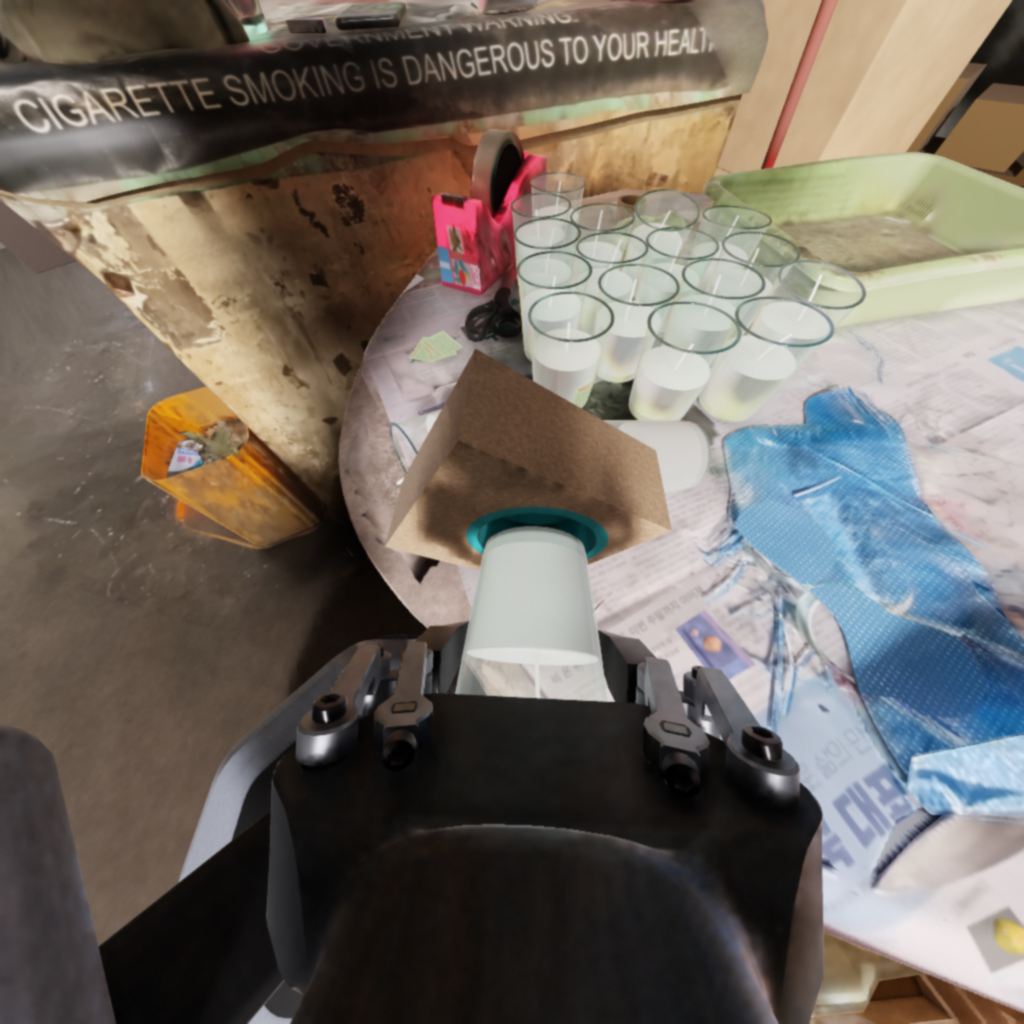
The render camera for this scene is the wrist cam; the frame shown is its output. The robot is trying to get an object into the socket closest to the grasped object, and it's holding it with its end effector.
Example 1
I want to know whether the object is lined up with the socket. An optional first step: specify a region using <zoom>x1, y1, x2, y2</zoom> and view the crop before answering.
<zoom>390, 450, 640, 700</zoom>
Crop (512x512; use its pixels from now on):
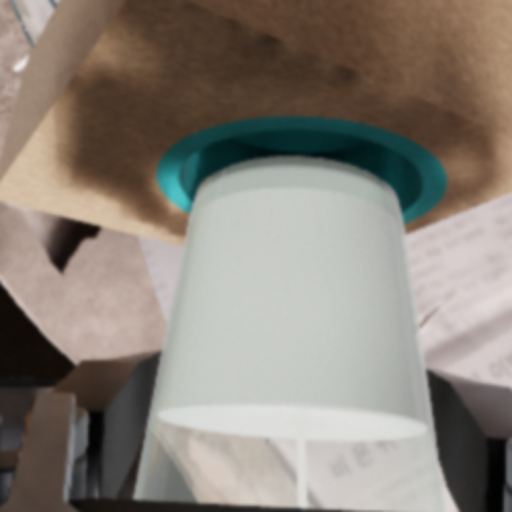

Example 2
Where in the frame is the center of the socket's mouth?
(299, 189)

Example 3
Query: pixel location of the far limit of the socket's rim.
(297, 232)

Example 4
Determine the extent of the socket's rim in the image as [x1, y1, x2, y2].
[178, 129, 423, 232]

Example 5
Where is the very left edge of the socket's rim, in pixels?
(179, 184)

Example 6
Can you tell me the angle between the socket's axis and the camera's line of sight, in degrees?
65°

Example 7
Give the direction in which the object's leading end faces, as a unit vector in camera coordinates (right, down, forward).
[0.06, -0.86, 0.50]

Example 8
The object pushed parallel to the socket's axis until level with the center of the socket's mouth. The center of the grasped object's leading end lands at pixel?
(296, 193)

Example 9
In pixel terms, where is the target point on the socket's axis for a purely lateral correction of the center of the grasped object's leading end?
(298, 195)

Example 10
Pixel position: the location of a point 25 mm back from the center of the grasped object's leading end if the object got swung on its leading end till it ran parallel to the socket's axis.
(293, 292)

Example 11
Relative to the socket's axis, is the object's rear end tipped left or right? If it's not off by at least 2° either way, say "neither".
neither

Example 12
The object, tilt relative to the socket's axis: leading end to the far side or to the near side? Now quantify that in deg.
0°

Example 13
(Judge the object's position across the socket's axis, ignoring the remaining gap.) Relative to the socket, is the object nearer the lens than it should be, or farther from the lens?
Farther

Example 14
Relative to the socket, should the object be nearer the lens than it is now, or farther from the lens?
Nearer
